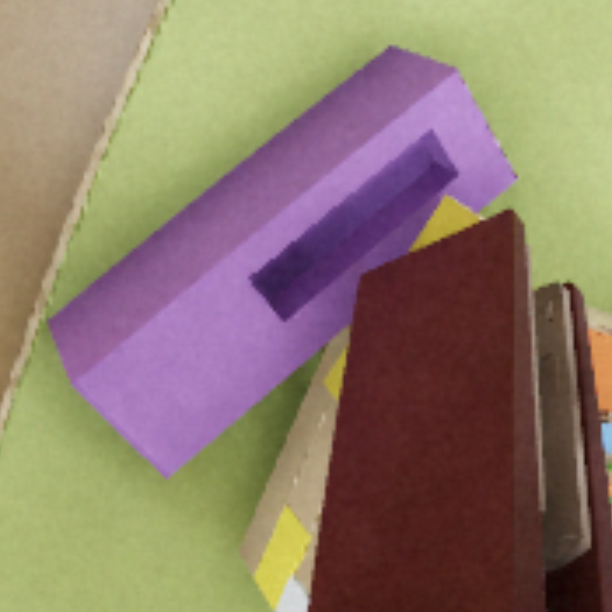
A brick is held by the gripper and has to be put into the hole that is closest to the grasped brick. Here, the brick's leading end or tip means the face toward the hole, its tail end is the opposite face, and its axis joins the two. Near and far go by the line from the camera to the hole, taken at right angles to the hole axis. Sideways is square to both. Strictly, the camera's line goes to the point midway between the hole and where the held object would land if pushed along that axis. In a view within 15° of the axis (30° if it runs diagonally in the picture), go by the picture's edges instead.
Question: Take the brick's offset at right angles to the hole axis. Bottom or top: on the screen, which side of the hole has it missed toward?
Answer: bottom

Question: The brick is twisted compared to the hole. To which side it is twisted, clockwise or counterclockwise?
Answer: Counterclockwise

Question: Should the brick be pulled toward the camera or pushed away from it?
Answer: pulled

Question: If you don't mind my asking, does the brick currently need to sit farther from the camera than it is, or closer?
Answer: closer

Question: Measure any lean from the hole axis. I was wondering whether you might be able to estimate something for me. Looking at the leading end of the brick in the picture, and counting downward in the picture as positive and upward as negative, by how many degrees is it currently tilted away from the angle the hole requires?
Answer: -3.7°

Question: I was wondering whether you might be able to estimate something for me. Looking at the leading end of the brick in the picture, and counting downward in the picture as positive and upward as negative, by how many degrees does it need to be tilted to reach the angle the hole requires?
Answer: +3.7°
